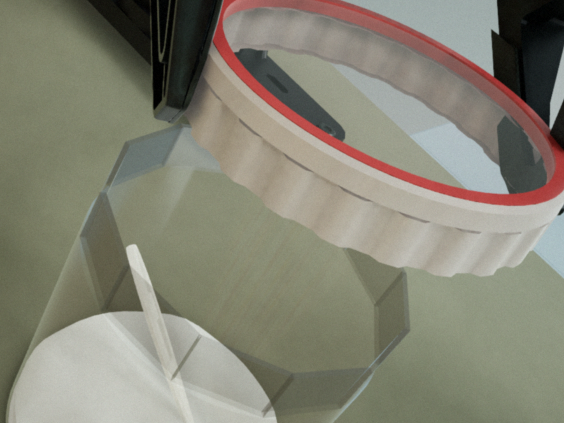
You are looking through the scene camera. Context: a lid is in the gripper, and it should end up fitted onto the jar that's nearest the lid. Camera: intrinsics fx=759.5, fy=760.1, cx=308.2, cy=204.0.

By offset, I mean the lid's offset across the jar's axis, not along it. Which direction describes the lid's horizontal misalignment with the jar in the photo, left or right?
Right
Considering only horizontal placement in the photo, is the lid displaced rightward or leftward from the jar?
It's displaced rightward.
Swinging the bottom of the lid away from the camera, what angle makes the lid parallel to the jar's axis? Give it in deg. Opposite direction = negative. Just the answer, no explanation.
1
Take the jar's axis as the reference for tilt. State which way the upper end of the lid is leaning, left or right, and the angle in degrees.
Left, 7 degrees
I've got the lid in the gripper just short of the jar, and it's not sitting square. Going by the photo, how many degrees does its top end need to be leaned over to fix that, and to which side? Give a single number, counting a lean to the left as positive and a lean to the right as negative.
-7°
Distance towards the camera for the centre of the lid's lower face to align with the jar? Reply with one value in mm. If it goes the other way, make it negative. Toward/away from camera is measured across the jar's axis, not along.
10.2
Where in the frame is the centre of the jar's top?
(268, 236)
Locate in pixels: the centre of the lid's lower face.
(363, 142)
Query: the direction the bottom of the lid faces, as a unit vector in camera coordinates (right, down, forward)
[-0.38, 0.77, 0.51]
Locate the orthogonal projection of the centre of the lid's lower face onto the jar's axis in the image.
(328, 144)
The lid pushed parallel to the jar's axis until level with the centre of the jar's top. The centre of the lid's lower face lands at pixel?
(302, 230)
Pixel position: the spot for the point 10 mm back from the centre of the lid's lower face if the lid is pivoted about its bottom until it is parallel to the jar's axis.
(386, 108)
